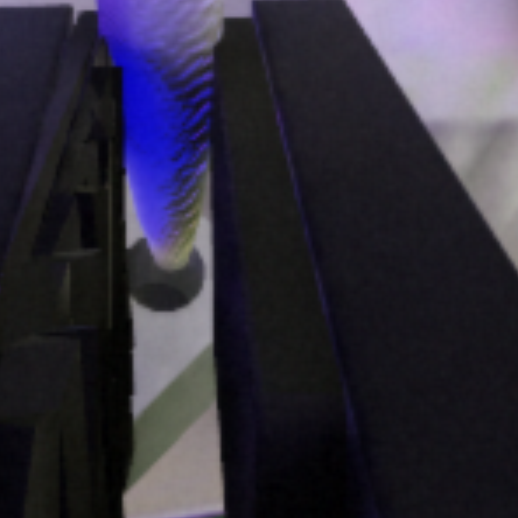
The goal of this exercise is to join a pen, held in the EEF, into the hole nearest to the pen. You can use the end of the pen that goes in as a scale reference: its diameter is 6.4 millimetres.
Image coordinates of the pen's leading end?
x=171, y=257
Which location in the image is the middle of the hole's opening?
x=163, y=271
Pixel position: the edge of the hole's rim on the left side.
x=121, y=264
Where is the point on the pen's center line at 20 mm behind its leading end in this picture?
x=166, y=143
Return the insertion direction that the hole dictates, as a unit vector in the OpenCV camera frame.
[-0.02, 0.47, 0.88]
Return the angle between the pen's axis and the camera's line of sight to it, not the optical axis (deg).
26
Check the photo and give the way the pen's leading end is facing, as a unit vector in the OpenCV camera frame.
[0.05, 0.54, 0.84]
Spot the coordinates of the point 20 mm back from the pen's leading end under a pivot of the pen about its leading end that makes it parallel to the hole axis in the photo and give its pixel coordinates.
x=186, y=161
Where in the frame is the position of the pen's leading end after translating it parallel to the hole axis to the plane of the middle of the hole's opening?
x=162, y=315
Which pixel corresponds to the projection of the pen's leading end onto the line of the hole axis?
x=172, y=209
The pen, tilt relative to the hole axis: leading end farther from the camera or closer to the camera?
closer
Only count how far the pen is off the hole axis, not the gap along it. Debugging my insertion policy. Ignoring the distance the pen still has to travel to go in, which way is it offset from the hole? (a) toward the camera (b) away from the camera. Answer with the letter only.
a
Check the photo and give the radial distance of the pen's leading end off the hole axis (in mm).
4.9
